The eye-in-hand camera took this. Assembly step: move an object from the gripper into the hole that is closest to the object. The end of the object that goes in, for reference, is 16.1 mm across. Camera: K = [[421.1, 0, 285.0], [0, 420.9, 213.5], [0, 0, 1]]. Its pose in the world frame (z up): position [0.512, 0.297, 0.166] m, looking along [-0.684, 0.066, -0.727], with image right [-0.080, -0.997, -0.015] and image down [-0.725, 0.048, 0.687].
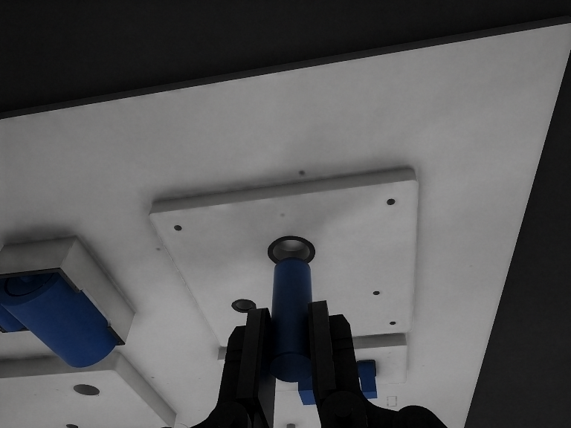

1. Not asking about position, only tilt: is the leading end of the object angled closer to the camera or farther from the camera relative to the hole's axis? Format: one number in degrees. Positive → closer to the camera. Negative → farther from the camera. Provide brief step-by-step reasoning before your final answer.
Leading end at [292, 270]
50 mm back along its center line: [291, 368]
If it were straight, that would be at [292, 383]
The difference has a component of 12.6 px closer to the camera
At about 1.35 px/mm, that's 12.6 / 1.35 = 9.3 mm
Its back end leans asin(9.3 / 50) = 11° that way, so its leading end points farther from the camera
=> -11
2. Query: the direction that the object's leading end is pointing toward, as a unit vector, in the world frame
[-0.19, 0.01, -0.98]
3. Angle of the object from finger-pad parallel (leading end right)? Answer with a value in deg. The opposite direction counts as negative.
0
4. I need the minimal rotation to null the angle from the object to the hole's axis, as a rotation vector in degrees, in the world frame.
[-1, -11, 0]
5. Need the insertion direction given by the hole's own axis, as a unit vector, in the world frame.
[0.00, 0.00, -1.00]
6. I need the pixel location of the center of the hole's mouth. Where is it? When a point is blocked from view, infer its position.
[291, 252]
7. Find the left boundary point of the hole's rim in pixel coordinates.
[272, 252]
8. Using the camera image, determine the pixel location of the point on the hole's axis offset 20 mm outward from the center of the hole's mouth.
[291, 288]
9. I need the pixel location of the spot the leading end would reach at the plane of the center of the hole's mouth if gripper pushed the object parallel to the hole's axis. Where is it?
[292, 251]
